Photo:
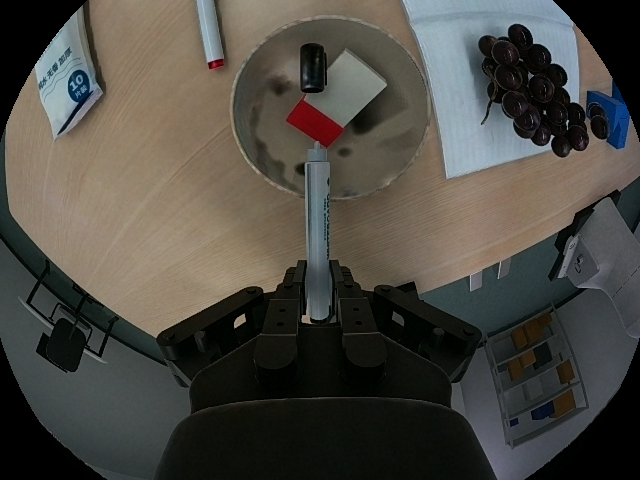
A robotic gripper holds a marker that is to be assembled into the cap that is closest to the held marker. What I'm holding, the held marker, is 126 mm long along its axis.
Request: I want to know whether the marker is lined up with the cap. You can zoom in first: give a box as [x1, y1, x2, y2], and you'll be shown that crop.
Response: [220, 70, 410, 260]
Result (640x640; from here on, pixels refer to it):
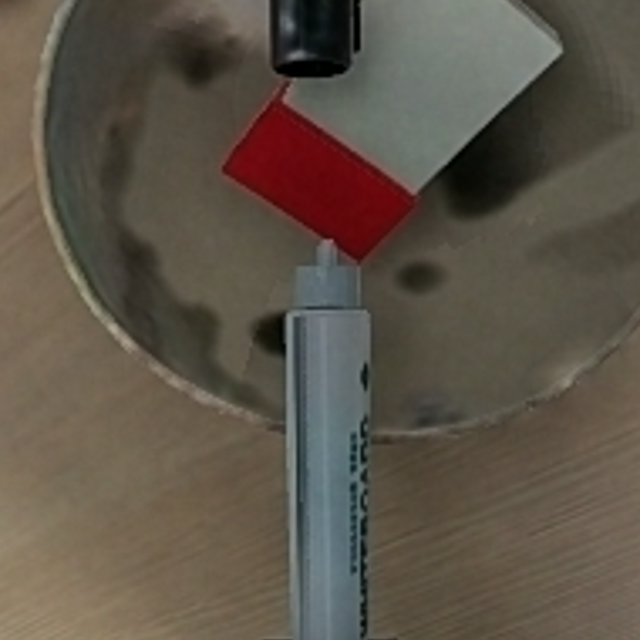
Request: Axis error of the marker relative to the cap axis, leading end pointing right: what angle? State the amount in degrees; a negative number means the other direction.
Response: 0
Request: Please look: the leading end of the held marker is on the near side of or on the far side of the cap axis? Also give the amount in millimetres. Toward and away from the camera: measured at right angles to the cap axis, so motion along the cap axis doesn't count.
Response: Can't tell exactly from this view: probably between 10 mm to the near side and 0 mm. A closer look or another angle would help.
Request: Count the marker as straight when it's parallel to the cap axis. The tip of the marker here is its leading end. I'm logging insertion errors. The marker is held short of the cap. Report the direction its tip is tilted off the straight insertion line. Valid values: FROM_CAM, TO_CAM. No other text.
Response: FROM_CAM
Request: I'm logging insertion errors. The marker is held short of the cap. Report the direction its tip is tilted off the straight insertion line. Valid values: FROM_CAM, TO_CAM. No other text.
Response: FROM_CAM
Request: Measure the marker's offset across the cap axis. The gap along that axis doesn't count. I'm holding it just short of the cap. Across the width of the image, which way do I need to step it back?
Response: To the left.
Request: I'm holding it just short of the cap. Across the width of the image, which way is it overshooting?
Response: To the right.
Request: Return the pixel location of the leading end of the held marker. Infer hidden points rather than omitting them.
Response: x=326, y=239
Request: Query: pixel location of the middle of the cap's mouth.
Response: x=311, y=69
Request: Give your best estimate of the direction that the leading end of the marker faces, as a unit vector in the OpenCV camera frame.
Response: [-0.01, -0.95, -0.30]
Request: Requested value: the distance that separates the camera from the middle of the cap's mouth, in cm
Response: 14.9 cm
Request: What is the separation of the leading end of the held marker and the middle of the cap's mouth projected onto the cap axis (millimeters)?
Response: 33
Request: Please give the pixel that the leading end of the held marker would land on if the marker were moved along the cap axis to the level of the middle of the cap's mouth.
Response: x=324, y=67
